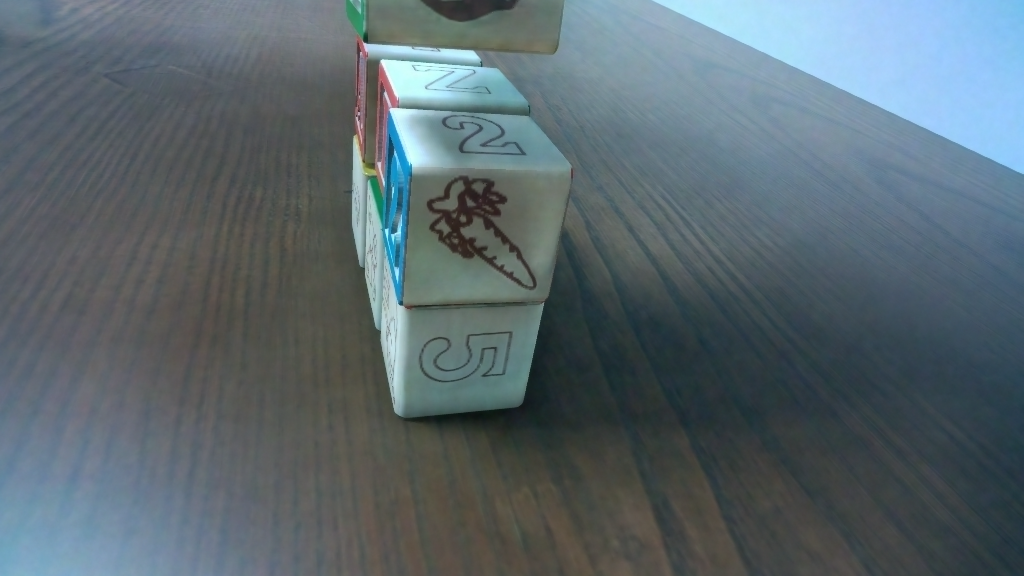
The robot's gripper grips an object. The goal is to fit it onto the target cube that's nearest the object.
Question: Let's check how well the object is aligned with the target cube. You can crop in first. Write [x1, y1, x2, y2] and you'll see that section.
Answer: [220, 0, 640, 420]
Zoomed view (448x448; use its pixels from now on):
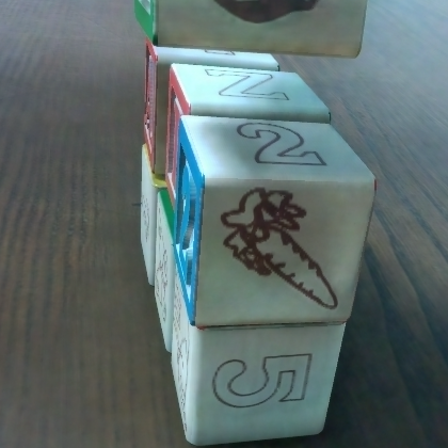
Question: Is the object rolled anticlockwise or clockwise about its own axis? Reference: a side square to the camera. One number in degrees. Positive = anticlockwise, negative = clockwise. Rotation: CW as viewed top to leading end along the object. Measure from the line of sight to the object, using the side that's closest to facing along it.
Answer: 13
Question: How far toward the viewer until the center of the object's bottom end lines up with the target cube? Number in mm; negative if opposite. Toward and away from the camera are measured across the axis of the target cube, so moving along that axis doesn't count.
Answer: -2
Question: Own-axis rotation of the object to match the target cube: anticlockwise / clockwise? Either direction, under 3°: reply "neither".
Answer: neither
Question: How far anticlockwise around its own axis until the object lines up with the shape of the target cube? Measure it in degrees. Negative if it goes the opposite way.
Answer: -1
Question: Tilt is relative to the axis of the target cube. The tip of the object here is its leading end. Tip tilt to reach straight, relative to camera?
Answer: 4° away from the camera.
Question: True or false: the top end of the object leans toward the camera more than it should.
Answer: False
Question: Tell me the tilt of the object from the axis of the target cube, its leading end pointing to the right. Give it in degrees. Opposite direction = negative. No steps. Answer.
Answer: 2
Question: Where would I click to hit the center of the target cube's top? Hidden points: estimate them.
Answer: (273, 143)
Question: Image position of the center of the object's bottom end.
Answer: (239, 39)
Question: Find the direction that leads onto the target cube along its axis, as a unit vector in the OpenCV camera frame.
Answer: [-0.15, 0.83, 0.54]
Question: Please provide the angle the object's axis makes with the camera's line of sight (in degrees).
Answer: 82°
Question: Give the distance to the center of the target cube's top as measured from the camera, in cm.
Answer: 12.5 cm
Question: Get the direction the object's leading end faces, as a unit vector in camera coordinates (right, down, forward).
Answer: [-0.11, 0.87, 0.48]
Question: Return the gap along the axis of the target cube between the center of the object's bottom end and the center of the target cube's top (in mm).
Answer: 17 mm
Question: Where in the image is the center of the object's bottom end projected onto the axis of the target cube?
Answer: (286, 43)
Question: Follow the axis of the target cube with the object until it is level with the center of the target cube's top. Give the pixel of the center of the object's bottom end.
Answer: (230, 141)
